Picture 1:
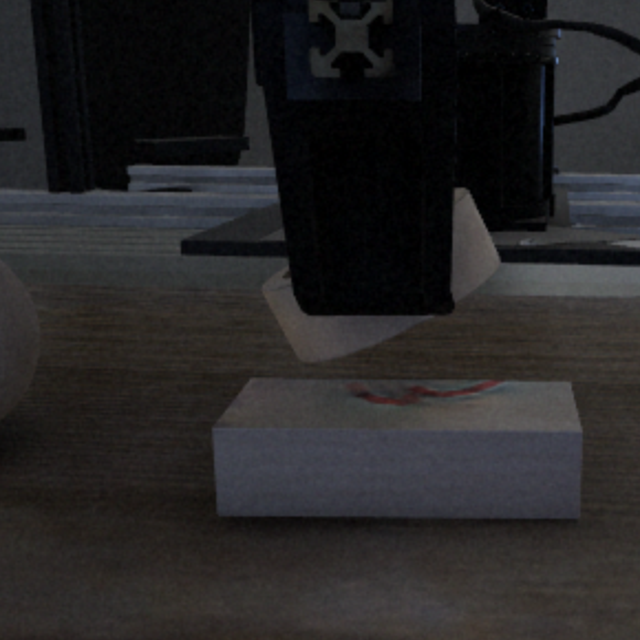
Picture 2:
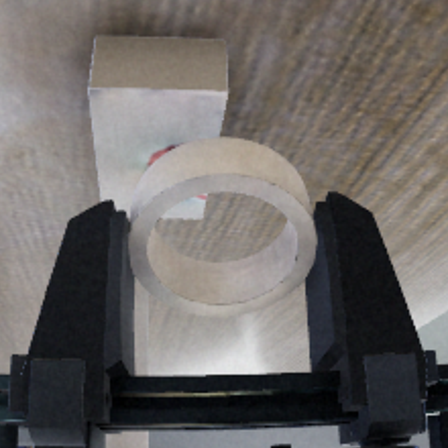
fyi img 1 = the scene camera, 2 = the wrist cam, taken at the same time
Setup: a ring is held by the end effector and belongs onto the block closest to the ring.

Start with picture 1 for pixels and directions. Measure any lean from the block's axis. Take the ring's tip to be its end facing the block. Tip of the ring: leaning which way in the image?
Right
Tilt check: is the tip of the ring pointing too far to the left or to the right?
right
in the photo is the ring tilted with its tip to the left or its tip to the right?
right
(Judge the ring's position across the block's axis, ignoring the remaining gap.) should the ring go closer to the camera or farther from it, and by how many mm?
closer to the camera, 15.7 mm
